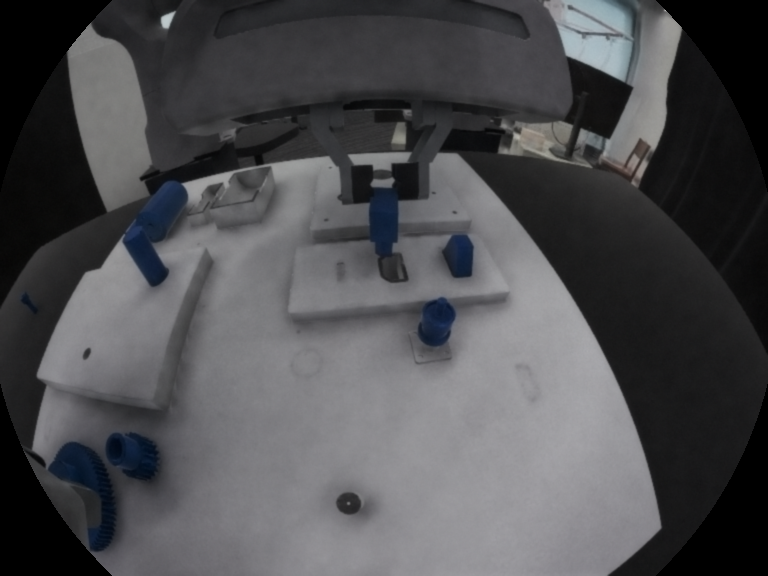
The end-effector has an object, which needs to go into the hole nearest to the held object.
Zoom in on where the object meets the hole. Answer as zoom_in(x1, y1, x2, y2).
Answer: zoom_in(310, 170, 460, 320)
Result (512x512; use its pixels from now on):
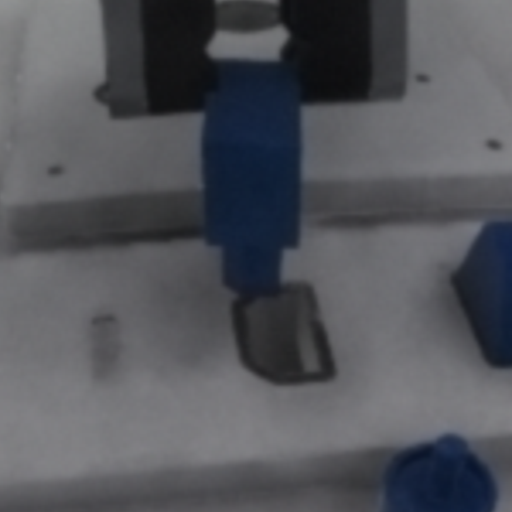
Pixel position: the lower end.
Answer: (251, 256)
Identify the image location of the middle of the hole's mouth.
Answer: (280, 330)
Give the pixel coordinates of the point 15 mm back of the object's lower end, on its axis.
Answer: (254, 174)
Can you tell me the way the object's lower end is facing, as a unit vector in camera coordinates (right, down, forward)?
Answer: [-0.03, 0.64, 0.77]
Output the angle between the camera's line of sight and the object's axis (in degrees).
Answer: 49
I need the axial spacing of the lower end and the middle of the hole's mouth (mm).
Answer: 15.0
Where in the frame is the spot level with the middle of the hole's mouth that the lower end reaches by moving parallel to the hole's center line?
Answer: (249, 329)
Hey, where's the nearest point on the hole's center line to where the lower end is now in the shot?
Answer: (283, 257)
